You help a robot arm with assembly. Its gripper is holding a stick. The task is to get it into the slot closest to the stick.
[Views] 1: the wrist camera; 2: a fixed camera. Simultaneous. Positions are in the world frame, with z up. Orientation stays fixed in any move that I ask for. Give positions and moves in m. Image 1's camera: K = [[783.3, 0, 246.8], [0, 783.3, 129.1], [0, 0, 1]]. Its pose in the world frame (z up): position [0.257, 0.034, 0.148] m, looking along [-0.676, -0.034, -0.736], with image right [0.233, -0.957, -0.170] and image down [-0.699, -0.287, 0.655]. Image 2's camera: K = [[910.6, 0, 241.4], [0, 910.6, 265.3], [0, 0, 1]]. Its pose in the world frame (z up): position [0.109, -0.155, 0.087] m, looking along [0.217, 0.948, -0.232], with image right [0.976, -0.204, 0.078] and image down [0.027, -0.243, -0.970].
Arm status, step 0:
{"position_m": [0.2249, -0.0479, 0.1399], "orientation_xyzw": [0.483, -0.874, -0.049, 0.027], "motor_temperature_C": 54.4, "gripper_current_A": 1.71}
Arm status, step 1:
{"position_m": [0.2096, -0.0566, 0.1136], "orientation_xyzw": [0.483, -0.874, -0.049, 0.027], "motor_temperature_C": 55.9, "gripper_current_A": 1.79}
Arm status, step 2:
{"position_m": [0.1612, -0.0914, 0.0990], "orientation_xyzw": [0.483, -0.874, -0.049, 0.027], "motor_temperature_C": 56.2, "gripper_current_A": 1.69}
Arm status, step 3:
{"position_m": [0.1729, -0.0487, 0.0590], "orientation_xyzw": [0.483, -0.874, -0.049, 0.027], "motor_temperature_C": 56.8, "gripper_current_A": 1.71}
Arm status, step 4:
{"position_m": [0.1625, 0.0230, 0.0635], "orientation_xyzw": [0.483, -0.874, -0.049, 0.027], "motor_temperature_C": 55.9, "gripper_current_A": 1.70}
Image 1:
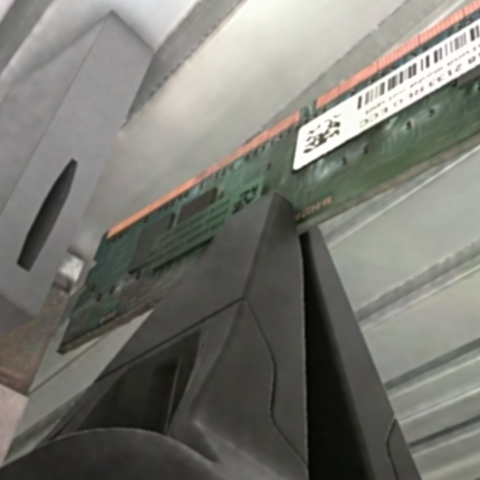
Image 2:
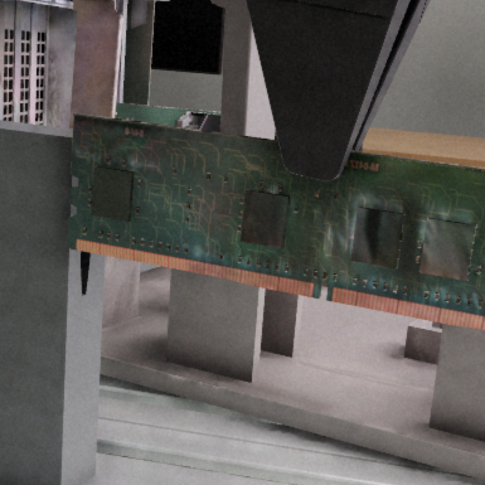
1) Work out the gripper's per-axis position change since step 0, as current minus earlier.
[-0.0624, 0.0709, -0.0764]

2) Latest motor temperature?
55.9 C

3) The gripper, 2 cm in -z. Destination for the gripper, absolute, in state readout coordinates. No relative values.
[0.1625, 0.0230, 0.0435]
